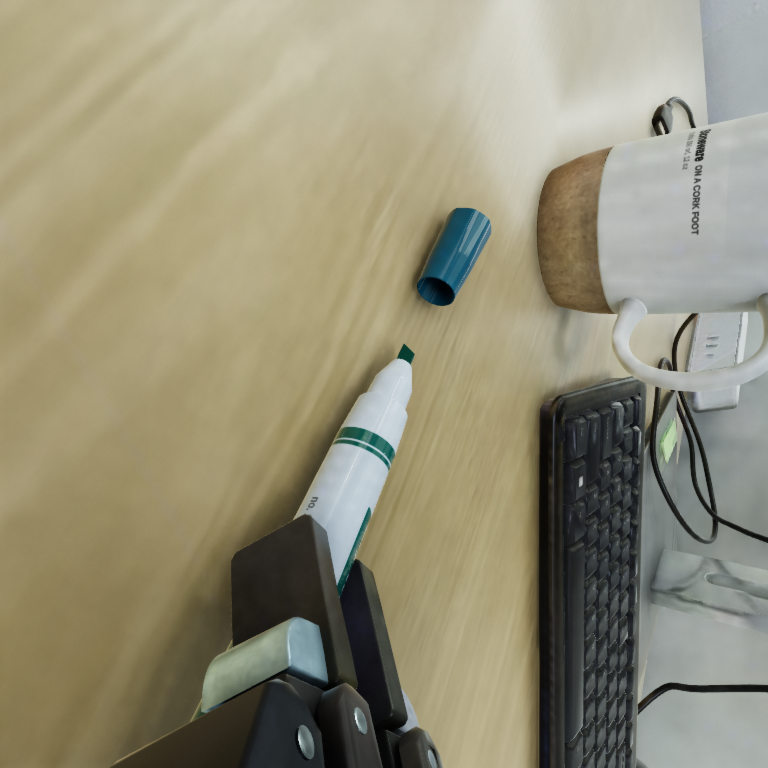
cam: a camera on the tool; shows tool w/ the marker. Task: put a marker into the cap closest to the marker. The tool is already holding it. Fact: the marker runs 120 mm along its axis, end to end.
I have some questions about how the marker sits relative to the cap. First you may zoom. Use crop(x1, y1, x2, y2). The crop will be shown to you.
crop(310, 220, 500, 410)
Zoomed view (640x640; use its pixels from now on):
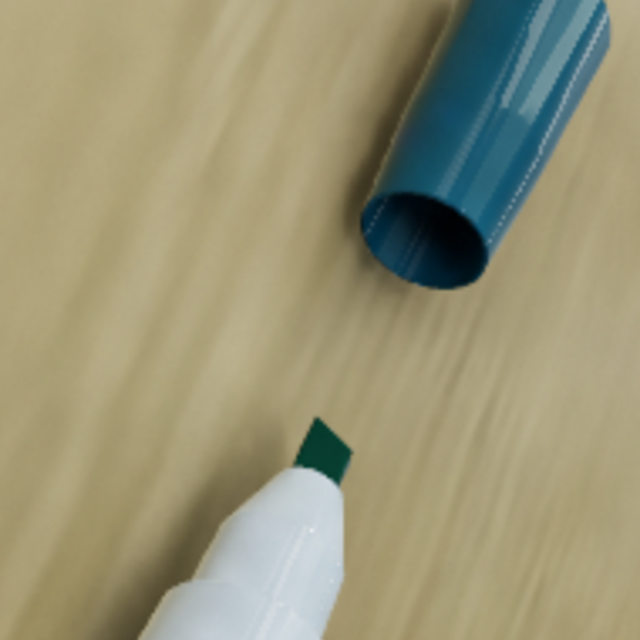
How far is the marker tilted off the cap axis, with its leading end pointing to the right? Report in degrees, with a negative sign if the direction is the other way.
-2
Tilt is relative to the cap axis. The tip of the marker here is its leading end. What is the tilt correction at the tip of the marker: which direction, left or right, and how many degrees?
Right, 2°
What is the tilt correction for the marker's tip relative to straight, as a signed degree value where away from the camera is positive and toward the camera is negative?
-5°
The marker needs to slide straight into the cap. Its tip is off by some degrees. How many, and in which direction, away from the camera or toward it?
5 degrees, away from the camera.
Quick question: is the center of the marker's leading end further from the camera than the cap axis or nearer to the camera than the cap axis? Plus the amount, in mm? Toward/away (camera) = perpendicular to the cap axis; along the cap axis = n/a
nearer, 1 mm
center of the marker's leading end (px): x=327, y=427
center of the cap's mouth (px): x=423, y=241
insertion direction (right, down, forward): [0.40, -0.78, 0.48]
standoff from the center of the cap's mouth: 26 mm
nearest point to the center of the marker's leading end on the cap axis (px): x=327, y=431
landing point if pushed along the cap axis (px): x=423, y=237
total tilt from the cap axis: 5 degrees
